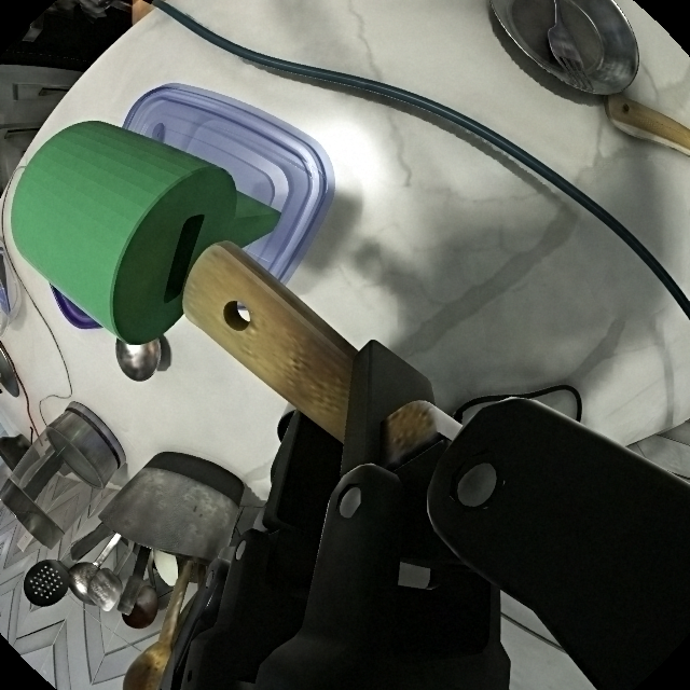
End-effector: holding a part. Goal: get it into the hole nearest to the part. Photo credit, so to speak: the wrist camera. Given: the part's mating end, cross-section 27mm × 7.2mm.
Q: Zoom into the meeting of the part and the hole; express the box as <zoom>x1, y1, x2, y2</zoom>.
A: <zoom>60, 130, 360, 430</zoom>
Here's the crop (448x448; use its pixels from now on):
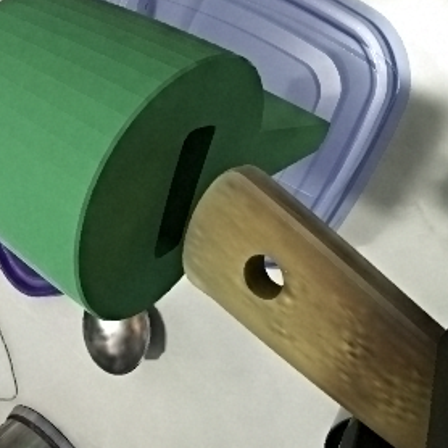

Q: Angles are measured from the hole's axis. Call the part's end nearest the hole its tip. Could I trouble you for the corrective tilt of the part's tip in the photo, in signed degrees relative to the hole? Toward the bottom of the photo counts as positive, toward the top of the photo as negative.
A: +10°

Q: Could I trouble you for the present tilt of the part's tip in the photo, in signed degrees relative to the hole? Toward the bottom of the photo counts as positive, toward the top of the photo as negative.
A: -10°

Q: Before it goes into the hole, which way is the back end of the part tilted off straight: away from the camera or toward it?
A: The back end is tilted 2° toward the camera.

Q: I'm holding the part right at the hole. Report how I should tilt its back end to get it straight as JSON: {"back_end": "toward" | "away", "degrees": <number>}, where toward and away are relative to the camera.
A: {"back_end": "away", "degrees": 2}

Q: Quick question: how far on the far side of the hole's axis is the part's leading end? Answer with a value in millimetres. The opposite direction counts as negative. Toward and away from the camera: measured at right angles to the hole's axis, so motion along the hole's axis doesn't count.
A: -6

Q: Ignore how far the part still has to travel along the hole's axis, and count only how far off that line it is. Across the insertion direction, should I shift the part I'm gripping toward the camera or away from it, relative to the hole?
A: I should shift it away from the camera.
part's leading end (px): x=200, y=209
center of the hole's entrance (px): x=181, y=194
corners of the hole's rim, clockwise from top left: x=187, y=130, x=218, y=123, x=179, y=245, x=151, y=263
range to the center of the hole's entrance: 10.0 cm
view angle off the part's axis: 65°
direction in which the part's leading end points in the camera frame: [-0.77, -0.64, -0.08]
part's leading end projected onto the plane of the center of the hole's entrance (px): x=168, y=190
